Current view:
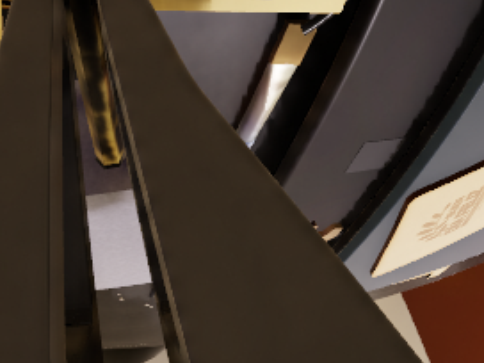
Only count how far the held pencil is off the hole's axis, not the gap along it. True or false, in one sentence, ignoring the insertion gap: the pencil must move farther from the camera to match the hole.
True, it must move farther from the camera.
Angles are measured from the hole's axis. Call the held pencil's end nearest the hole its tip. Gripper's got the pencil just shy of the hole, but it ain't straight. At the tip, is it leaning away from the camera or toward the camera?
Away
